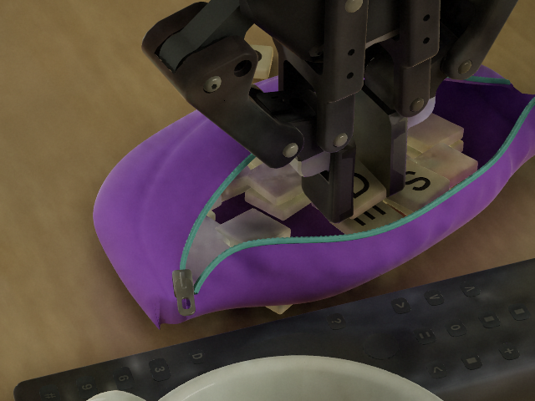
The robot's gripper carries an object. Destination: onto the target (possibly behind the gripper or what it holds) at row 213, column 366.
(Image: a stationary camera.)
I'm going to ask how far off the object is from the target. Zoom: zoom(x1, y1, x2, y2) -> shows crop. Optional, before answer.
zoom(260, 120, 430, 290)
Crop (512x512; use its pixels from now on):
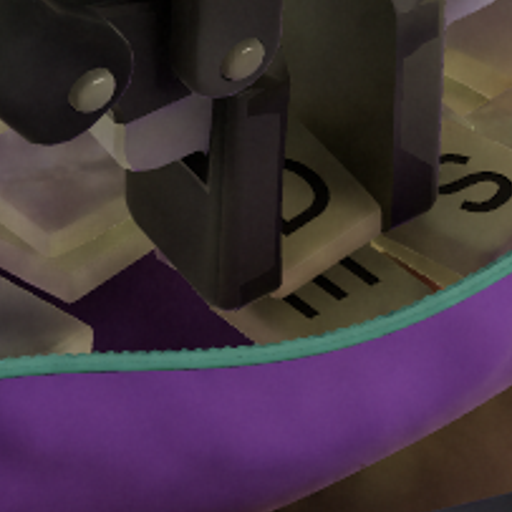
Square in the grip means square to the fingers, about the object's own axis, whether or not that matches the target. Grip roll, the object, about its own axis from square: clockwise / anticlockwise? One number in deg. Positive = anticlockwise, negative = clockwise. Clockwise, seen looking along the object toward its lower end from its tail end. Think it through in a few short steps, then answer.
Across its lower end, its midline runs from (220, 259) to (344, 177)
Square in the fingers, that would run from (213, 252) to (352, 184)
So it's rolled about 8° anticlockwise
So: +8
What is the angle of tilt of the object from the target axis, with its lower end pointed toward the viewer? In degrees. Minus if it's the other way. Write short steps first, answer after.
If it were straight, the object would be seen about 52° from end-on
It's seen about 43° from end-on
Its tail end leans 52 - 43 = 9° toward the viewer, so its lower end points away from the viewer
So: -9
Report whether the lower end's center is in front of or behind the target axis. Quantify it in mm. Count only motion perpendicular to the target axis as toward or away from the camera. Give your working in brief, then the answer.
Lower end at (283, 218), target at (321, 281)
Gap along the axis ≈ 4.1 mm
Pushed straight on, it lands at (281, 246)
Its miss has a component of 31.6 px away from the viewer
Scale that way ≈ 5.52 px/mm
Offset = 31.6 / 5.52 = 5.7 mm
So: Behind, 5.7 mm
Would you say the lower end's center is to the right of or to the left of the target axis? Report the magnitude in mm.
Left, 4.8 mm
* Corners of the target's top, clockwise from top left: (202, 272), (327, 208), (441, 290), (315, 357)
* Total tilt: 9°
